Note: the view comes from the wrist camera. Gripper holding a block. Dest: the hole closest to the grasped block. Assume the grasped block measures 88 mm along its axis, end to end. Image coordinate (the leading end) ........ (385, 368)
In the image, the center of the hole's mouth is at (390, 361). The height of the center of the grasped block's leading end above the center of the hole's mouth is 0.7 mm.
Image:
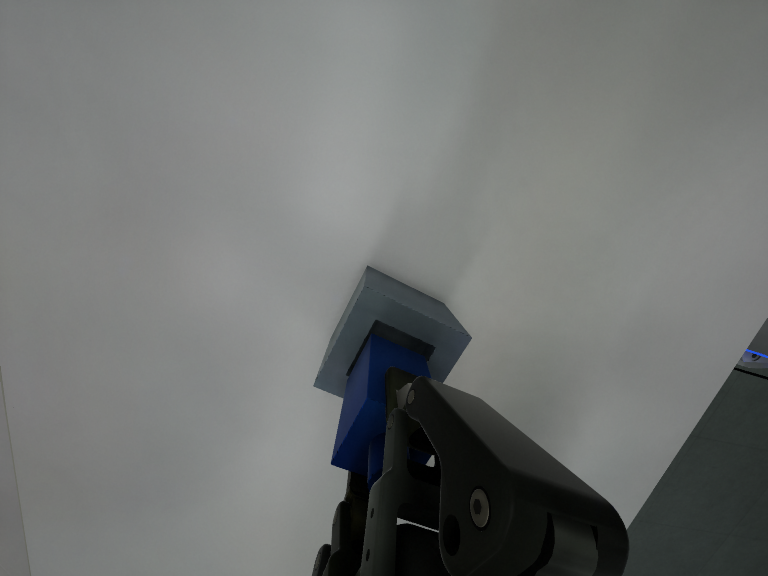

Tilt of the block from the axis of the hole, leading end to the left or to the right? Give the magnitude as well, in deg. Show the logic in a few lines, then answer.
Leading end at (385, 368)
10 mm back along its center line: (385, 376)
If it were straight, that would be at (386, 376)
The difference has a component of 0.3 px to the left
At about 1.39 px/mm, that's 0.3 / 1.39 = 0.2 mm
Its tail end leans asin(0.2 / 10) = 1° that way, so its leading end points to the right
Answer: 1 degree right
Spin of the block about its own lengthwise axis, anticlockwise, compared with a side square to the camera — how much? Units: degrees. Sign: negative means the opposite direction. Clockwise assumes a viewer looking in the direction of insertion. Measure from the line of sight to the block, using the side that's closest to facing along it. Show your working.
Across its leading end, its midline runs from (358, 357) to (411, 379)
Square to the camera, that would run from (356, 369) to (414, 367)
So it's rolled about 28° clockwise
Answer: -28
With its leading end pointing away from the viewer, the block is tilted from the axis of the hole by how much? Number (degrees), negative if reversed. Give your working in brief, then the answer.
Leading end at (385, 368)
10 mm back along its center line: (385, 376)
If it were straight, that would be at (386, 376)
The difference has a component of 0.0 px away from the viewer
At about 1.21 px/mm, that's 0.0 / 1.21 = 0.0 mm
Its tail end leans asin(0.0 / 10) = 0° that way
Answer: 0
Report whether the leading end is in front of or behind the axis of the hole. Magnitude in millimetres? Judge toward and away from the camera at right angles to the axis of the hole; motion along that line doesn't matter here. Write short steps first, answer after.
Leading end at (385, 368), hole at (390, 361)
Gap along the axis ≈ 0.7 mm
Pushed straight in, it lands at (385, 368)
Its miss has a component of 6.1 px away from the viewer
Scale that way ≈ 1.17 px/mm
Offset = 6.1 / 1.17 = 5.2 mm
Answer: 5.2 mm behind
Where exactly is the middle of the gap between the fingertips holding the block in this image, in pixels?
(386, 406)
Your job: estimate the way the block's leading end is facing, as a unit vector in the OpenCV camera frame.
[-0.02, -0.27, 0.96]
